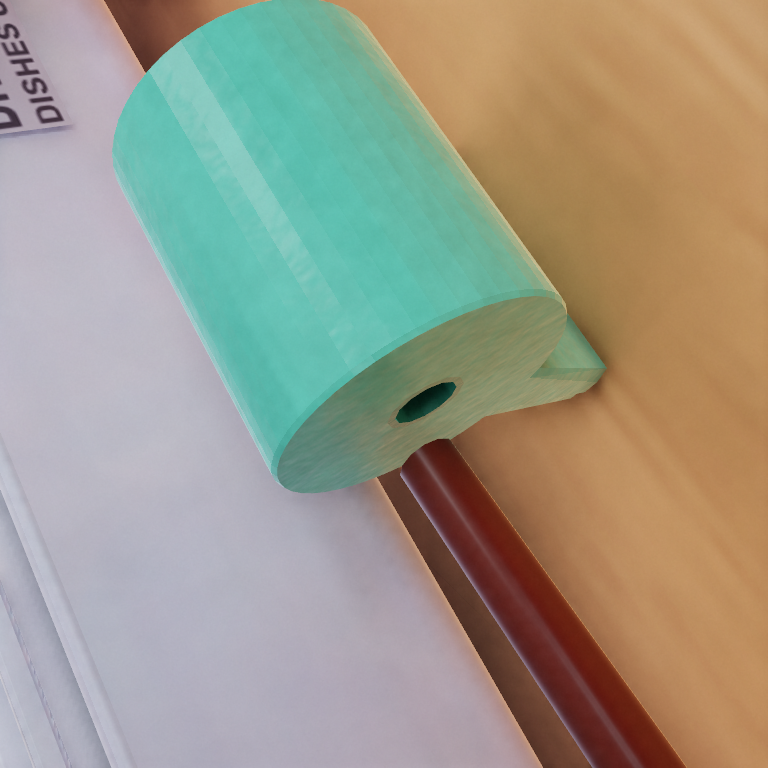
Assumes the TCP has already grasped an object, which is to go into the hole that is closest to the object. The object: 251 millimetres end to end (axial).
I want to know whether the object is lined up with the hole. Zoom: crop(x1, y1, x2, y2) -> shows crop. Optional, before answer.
crop(260, 310, 620, 670)
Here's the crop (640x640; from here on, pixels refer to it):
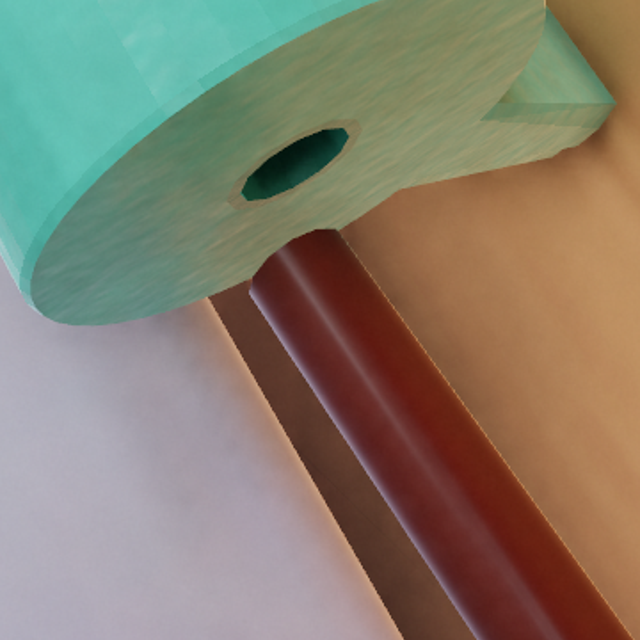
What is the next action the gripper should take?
Swing the object's back end 3° to the left and 11° further from the camera, pivoting on its leading end. Shift the object 3.0 mm to the right and 1.6 mm nearer to the camera. Then slide it straight in.
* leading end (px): [296, 265]
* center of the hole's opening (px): [295, 164]
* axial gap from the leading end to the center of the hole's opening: 4.8 mm
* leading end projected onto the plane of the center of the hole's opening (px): [256, 198]
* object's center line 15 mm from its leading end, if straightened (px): [430, 487]
